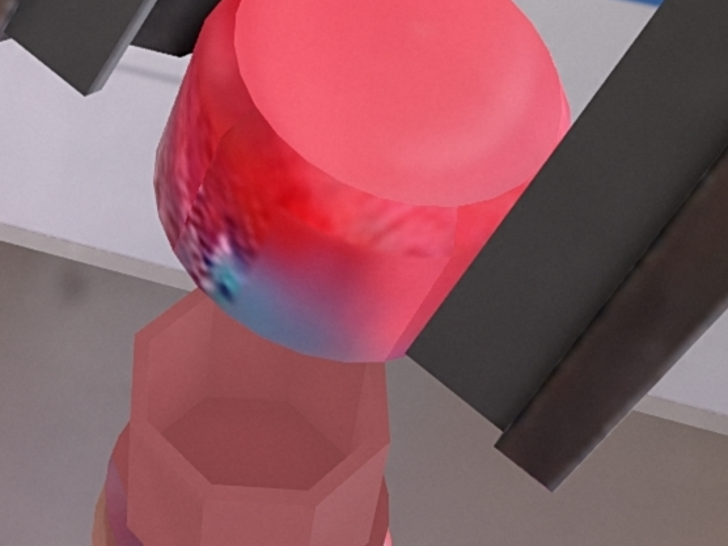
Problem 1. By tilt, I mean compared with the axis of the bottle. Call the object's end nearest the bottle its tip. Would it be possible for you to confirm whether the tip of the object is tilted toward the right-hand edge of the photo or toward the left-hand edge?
It is tilted toward the left-hand edge.
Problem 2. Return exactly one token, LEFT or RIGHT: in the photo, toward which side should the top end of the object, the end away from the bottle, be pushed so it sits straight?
LEFT
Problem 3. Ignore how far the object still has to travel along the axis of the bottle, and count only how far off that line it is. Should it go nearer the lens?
Yes
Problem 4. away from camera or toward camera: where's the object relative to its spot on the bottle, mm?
away from camera, 6.2 mm
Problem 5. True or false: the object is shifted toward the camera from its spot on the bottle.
False
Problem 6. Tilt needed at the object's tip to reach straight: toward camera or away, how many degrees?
Toward, 3°
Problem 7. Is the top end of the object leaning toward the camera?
Yes
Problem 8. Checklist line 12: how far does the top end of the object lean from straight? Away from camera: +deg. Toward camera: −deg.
-3°
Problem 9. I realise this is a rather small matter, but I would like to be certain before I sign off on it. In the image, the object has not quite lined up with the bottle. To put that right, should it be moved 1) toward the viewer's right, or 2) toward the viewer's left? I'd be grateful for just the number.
2
